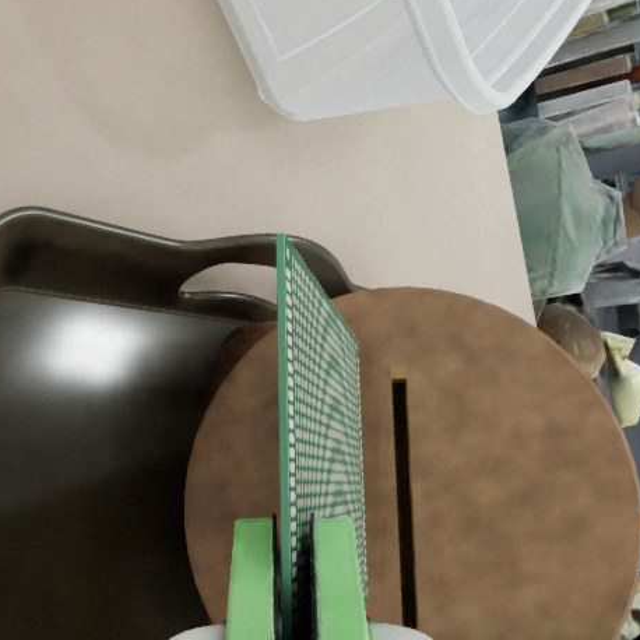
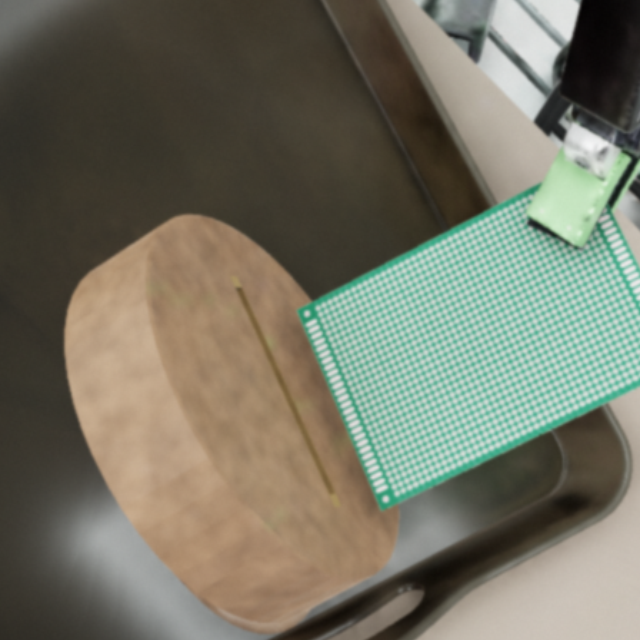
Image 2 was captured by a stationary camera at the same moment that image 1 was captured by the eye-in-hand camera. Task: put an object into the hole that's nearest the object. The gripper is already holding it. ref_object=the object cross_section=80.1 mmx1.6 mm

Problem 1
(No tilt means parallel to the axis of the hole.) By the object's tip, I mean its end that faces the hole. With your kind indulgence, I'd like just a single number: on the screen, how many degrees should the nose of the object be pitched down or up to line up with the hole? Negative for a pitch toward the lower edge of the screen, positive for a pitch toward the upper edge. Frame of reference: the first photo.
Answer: +2°

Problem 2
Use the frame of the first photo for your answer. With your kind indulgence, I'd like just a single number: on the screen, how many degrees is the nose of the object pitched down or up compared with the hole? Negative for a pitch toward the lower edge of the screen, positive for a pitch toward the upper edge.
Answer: -2°

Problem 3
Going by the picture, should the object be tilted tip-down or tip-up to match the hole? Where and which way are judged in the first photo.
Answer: tip-up

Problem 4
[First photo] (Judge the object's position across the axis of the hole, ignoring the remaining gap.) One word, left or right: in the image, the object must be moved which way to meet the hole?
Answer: right

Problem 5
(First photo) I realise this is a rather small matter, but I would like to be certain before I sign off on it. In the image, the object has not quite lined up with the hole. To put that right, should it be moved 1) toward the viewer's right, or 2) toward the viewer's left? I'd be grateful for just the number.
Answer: 1

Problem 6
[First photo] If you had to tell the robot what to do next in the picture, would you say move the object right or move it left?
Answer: I'd say move it right.

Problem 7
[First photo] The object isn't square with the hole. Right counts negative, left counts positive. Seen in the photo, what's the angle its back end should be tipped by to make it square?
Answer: -5°

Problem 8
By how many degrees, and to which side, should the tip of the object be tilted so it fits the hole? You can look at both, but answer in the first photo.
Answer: 5° to the left

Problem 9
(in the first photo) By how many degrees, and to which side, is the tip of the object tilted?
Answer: 5° to the right

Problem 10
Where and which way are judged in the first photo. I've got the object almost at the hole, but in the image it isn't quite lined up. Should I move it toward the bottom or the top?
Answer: bottom

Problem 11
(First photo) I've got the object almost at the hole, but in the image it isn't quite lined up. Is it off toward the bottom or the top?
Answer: top
